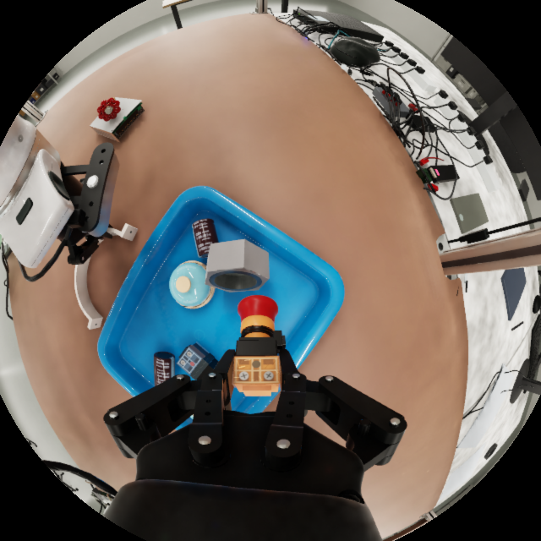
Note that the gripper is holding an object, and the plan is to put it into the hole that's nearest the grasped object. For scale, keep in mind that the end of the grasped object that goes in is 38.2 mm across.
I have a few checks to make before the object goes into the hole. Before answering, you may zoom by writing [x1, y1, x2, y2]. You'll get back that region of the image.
[120, 210, 340, 430]
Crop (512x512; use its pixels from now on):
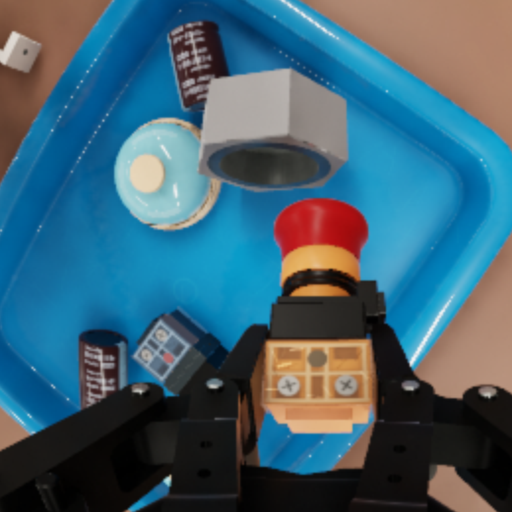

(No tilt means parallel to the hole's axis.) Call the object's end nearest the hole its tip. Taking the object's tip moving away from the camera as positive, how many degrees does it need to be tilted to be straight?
-22.4°

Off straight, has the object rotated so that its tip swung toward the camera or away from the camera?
Away from the camera

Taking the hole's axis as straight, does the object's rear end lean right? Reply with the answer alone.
no

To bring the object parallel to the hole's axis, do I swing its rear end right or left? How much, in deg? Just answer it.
2.4° right
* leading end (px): (321, 223)
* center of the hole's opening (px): (269, 168)
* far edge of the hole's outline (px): (271, 184)
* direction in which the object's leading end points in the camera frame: [-0.03, -0.68, 0.73]
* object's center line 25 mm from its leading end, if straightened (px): (322, 284)
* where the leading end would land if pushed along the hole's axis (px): (320, 167)
